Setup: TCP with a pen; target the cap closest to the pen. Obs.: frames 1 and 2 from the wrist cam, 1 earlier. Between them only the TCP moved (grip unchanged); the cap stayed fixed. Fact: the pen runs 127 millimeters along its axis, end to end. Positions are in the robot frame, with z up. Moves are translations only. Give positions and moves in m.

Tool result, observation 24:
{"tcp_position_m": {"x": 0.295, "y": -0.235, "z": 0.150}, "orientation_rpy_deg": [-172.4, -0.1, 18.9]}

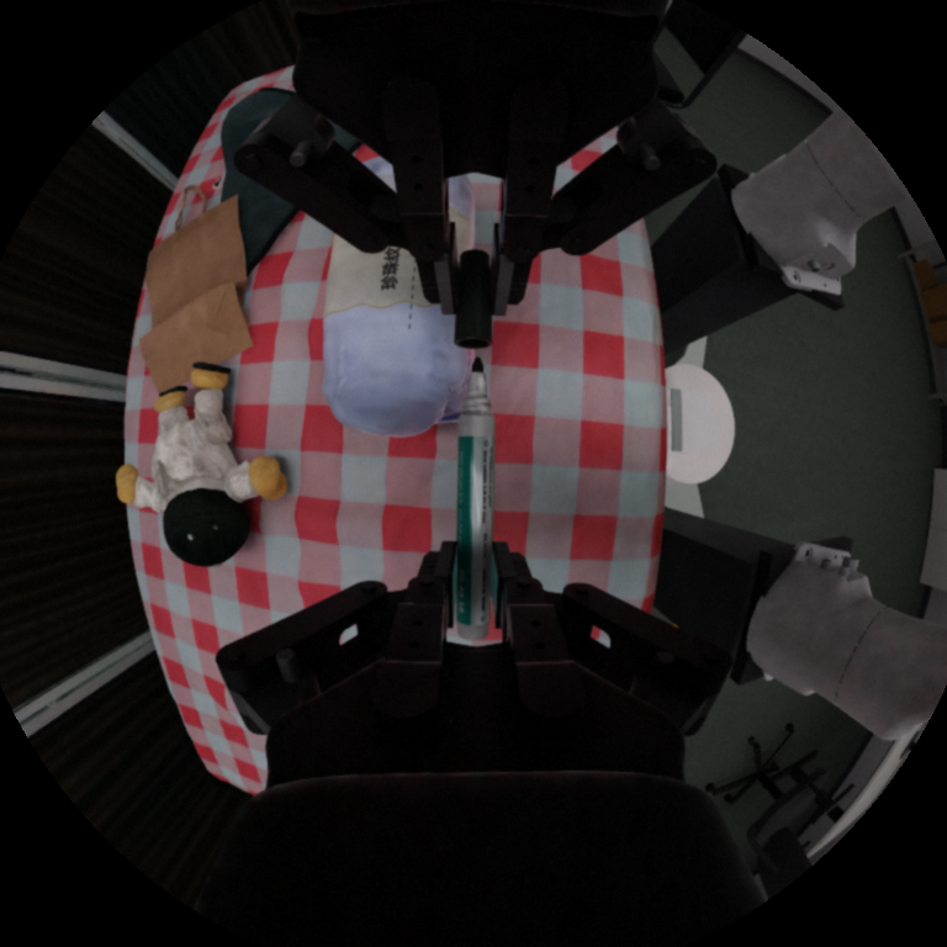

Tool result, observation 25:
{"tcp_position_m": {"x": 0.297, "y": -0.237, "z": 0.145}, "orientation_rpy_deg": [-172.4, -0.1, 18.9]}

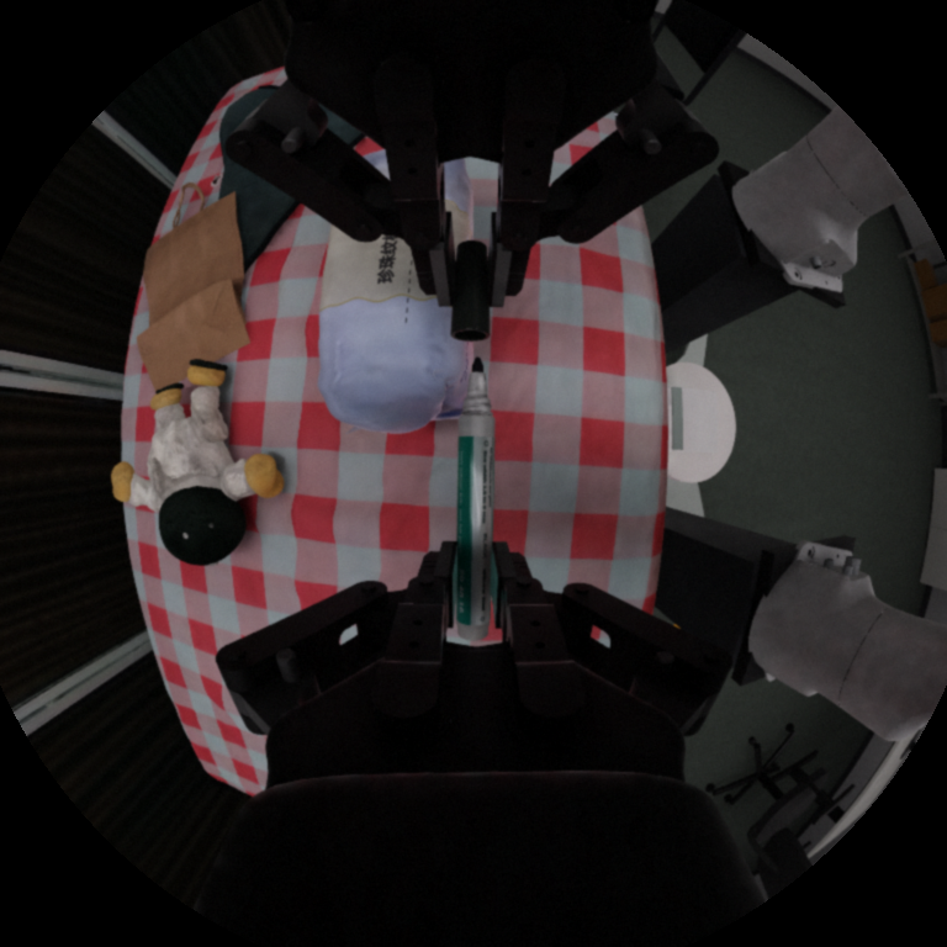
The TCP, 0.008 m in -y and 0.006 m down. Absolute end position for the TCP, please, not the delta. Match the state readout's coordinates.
{"x": 0.297, "y": -0.245, "z": 0.139}
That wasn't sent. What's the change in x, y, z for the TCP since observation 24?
{"x": 0.002, "y": -0.002, "z": -0.005}
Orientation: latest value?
[-172.4, -0.1, 18.9]
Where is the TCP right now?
{"x": 0.297, "y": -0.237, "z": 0.145}
